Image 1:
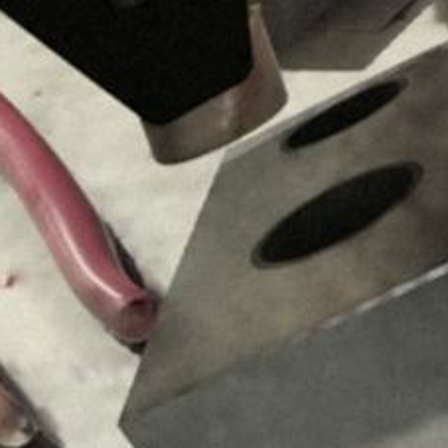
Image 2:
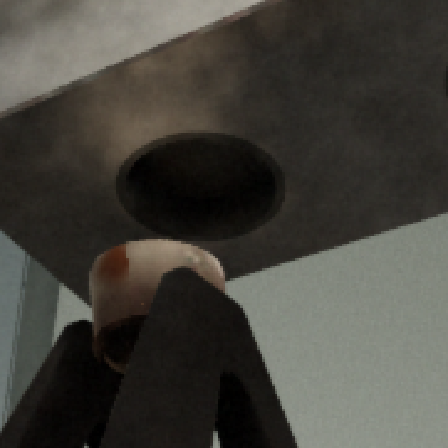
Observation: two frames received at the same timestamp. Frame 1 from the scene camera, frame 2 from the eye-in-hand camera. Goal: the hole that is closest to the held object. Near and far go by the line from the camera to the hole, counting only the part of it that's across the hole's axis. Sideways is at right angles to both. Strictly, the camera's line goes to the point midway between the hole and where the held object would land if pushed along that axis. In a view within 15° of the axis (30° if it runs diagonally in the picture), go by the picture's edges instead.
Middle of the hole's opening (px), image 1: (335, 213)
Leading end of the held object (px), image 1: (223, 130)
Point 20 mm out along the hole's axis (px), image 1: (268, 91)
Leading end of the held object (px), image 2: (157, 274)
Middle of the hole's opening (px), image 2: (201, 190)
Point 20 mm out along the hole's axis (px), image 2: (206, 296)
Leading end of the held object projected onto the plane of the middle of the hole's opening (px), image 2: (155, 173)
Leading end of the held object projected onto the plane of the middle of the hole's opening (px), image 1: (289, 245)

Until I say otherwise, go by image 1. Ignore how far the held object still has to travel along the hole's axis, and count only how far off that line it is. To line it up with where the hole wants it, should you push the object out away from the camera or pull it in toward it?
Push out

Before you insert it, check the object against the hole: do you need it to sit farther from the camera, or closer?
Farther

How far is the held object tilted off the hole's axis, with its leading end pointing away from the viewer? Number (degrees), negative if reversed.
2

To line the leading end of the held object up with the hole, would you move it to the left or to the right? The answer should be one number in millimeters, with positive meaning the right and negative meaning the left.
7.9

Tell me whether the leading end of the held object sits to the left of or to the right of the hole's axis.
Left

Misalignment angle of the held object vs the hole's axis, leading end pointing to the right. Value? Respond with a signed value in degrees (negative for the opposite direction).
-3

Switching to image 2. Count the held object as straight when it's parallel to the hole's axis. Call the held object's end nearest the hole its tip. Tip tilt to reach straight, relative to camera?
4° away from the camera.
